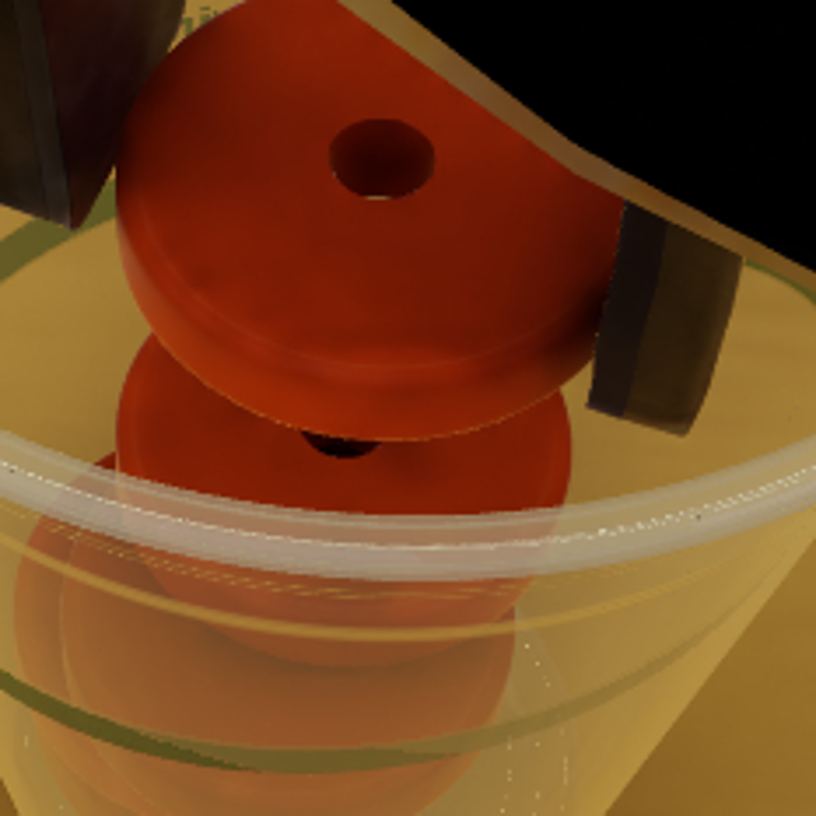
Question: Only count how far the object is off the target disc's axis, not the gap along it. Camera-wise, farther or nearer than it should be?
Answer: Nearer

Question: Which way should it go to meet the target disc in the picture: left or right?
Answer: Left

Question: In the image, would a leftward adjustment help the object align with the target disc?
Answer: Yes
